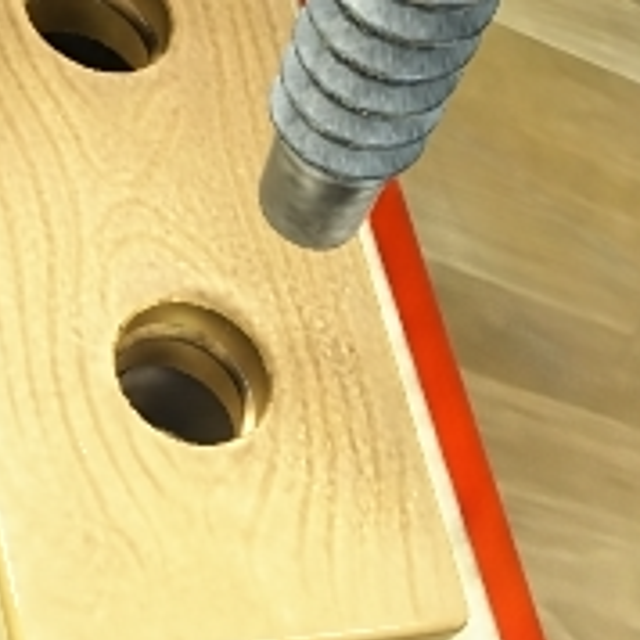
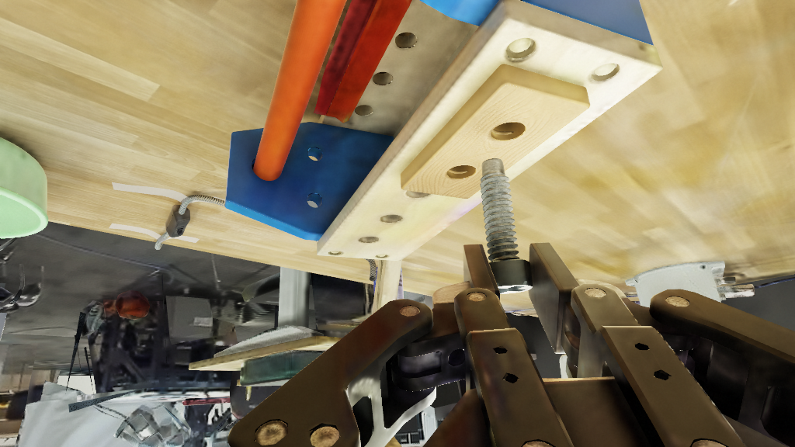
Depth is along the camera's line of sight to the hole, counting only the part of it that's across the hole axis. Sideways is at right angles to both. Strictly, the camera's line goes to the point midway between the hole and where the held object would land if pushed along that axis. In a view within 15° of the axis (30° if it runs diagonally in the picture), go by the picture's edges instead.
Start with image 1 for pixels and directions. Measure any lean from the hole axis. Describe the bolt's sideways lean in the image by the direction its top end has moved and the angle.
Left, 2.9°

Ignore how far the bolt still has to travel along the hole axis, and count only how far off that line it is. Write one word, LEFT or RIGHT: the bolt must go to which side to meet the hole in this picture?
LEFT

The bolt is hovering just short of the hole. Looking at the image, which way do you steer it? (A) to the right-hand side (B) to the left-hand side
B

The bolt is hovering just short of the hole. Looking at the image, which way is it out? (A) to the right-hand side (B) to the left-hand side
A

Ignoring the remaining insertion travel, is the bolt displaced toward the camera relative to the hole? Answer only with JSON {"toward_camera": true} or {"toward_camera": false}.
{"toward_camera": false}

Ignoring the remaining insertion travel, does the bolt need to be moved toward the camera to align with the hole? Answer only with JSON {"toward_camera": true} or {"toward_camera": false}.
{"toward_camera": true}
